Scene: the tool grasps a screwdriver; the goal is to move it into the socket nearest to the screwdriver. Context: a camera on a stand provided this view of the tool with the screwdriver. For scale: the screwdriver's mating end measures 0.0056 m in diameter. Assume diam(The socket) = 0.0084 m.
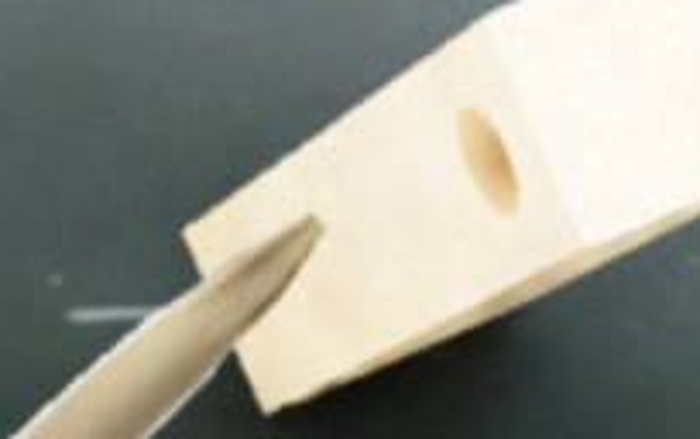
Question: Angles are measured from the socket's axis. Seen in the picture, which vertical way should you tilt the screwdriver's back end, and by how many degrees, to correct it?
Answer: Up, 19°

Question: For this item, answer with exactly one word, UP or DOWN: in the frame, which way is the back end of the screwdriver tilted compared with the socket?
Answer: DOWN

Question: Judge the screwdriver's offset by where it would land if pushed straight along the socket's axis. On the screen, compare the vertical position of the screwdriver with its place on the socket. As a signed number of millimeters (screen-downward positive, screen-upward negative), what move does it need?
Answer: +0.8 mm
